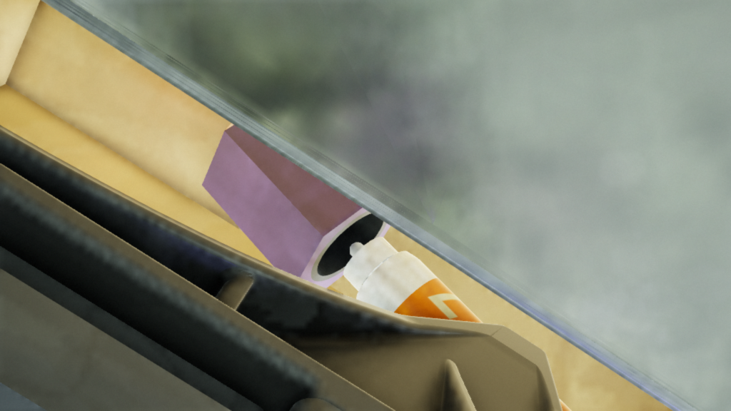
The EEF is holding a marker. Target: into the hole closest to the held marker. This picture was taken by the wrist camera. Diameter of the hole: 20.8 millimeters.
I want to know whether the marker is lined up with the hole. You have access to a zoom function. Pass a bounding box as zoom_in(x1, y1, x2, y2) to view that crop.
zoom_in(280, 170, 480, 370)
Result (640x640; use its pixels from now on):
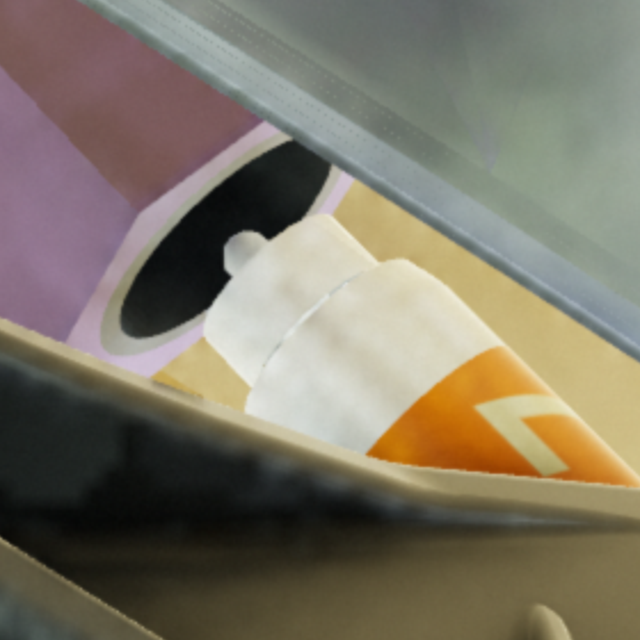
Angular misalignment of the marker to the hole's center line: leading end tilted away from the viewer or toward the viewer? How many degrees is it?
0°
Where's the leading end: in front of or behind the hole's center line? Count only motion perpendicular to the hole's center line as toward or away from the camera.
in front
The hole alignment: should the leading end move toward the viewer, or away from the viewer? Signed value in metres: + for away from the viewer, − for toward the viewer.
0.005
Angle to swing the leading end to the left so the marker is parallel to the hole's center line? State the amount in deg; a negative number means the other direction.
-1
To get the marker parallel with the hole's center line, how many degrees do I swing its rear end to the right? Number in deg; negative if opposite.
-1
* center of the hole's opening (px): (228, 238)
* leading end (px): (231, 239)
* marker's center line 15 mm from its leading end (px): (373, 385)
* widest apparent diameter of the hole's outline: 281 px
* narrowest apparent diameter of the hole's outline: 89 px
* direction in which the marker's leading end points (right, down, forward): [-0.67, -0.66, 0.34]
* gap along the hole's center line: 0.002 m
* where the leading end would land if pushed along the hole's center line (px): (213, 220)
